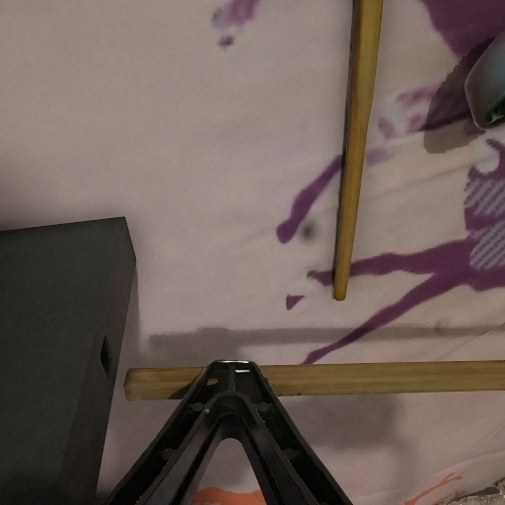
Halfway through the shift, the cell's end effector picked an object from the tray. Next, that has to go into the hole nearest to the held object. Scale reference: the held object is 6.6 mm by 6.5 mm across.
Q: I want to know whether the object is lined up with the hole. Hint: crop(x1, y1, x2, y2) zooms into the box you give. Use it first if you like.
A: crop(70, 280, 230, 440)
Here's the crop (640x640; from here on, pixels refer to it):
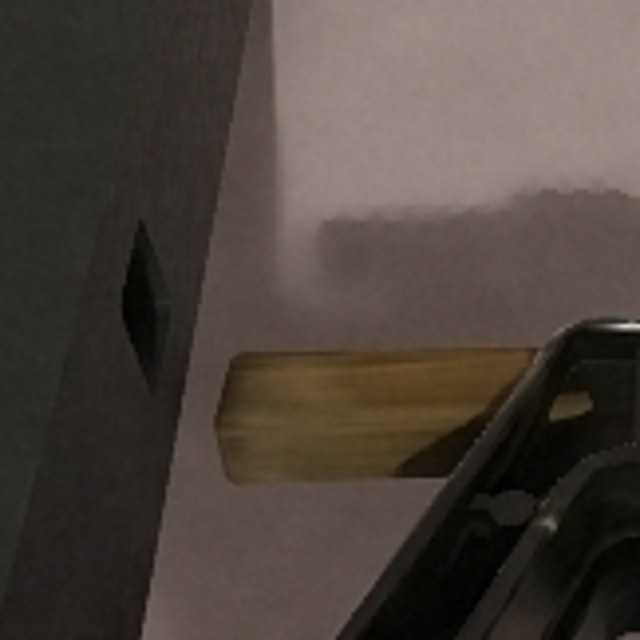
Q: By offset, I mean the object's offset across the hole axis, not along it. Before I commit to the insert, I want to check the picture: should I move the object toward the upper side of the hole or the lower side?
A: Move it toward the upper side in the picture.
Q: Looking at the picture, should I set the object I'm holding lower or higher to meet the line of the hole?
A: higher
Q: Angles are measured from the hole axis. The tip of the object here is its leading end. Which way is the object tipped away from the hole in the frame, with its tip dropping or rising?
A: rising
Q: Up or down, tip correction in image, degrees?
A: Down 7°
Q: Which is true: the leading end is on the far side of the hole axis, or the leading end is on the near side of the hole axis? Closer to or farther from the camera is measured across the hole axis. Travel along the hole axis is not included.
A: far side
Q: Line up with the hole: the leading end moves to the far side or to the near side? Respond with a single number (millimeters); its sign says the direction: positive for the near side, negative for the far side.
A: 8.9
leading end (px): (225, 418)
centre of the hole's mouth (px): (147, 306)
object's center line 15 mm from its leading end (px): (447, 413)
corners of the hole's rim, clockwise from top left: (140, 211), (173, 303), (154, 403), (118, 309)
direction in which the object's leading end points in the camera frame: [-1.00, 0.00, -0.06]
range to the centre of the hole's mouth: 11.6 cm
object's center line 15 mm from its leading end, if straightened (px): (446, 384)
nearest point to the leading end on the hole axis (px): (182, 301)
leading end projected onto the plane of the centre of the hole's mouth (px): (193, 423)
